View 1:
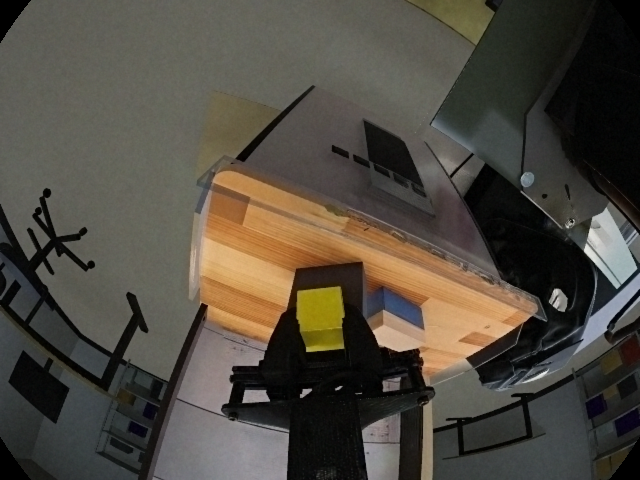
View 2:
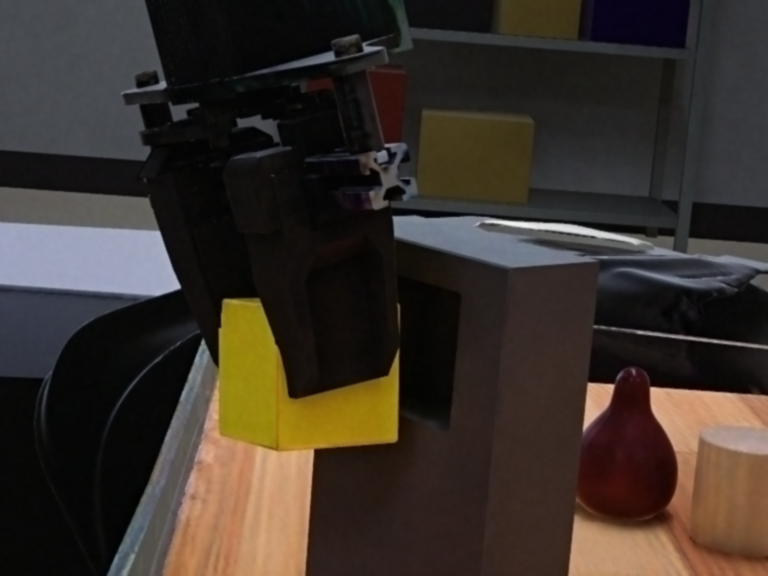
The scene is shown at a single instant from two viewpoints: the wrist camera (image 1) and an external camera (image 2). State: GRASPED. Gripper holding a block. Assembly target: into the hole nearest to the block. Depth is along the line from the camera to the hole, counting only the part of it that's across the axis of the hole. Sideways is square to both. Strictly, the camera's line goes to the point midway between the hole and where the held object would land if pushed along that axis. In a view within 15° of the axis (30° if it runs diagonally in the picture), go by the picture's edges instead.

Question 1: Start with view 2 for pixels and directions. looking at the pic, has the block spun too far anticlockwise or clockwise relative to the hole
anticlockwise
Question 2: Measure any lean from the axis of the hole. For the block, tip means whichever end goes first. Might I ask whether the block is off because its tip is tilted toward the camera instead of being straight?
Yes
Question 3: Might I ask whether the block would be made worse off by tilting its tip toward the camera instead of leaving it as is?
Yes
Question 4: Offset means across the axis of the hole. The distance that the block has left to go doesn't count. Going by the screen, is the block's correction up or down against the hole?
The correction is up on the screen.
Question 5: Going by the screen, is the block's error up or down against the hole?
The error is down on the screen.
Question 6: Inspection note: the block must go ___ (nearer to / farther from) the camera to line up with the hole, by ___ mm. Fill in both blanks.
Nearer to, 8.7 mm
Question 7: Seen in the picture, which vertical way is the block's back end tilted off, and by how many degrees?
Up, 3°
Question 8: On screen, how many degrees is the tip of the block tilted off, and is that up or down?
3°, down
